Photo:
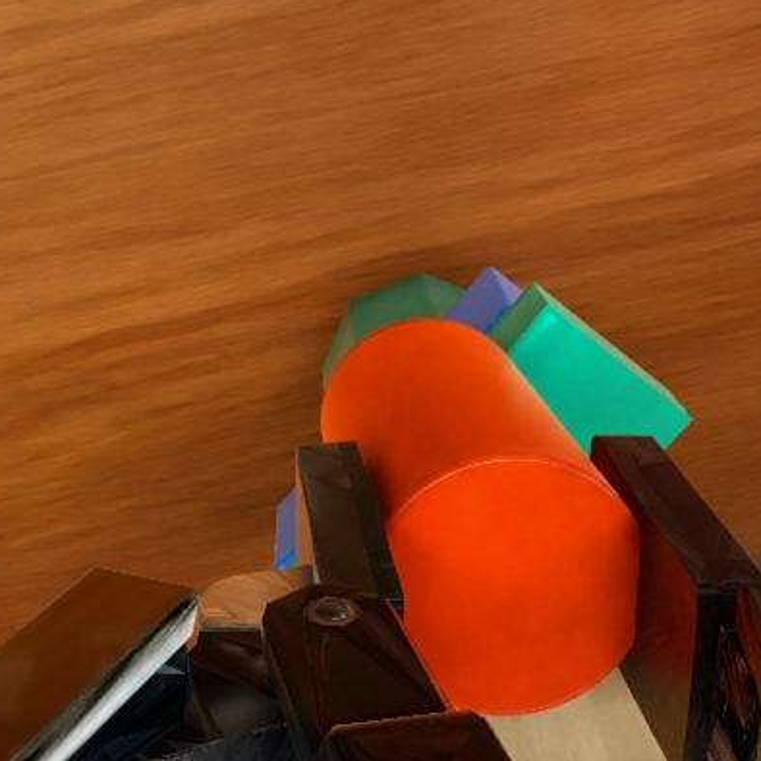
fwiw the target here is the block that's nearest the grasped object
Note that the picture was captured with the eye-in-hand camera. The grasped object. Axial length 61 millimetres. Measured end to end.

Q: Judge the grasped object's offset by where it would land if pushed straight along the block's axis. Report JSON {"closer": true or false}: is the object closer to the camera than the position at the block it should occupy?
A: {"closer": true}
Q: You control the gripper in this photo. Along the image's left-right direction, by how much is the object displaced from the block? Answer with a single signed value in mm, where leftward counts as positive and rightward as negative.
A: +4.8 mm
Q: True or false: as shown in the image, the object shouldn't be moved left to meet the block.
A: True
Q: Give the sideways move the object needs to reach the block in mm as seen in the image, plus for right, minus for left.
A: +4.8 mm
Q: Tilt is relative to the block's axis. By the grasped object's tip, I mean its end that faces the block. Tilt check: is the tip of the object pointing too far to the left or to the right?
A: left
